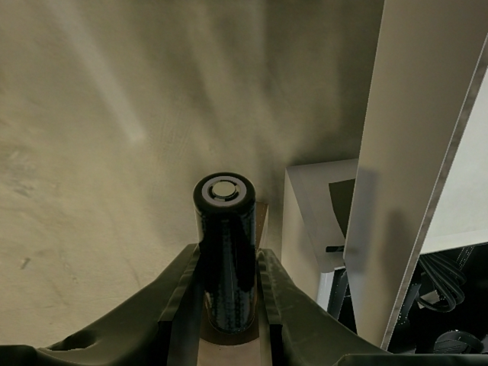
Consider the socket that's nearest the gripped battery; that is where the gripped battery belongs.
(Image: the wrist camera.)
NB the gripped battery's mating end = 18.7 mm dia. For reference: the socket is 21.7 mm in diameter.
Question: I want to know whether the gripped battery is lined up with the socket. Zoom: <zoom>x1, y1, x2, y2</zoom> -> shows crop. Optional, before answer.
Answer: <zoom>120, 136, 350, 366</zoom>
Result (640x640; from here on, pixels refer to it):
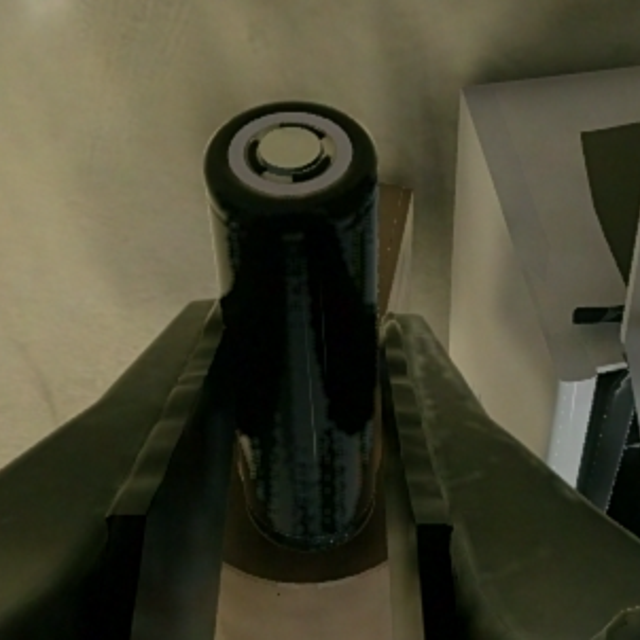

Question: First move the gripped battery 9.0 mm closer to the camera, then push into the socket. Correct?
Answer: No. That move goes the wrong way. Shift the gripped battery 9.0 mm farther from the camera. Then push it straight in.

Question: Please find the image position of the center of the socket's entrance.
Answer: [308, 448]

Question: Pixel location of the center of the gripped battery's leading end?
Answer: [310, 495]

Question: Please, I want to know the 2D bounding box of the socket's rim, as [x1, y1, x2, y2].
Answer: [236, 387, 380, 515]

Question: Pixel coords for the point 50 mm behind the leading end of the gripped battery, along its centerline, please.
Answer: [297, 252]

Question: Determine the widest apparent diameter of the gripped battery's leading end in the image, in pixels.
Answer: 130 px

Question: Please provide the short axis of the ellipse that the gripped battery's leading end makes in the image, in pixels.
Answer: 115 px

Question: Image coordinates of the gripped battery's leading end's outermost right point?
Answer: [375, 489]

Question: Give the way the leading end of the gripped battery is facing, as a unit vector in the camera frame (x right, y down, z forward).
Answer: [0.01, 0.76, 0.65]

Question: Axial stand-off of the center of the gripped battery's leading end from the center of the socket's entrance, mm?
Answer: 2.1 mm

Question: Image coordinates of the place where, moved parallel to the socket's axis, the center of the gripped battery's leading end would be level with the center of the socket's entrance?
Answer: [311, 503]

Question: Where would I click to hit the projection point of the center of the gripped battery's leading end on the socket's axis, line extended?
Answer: [308, 440]
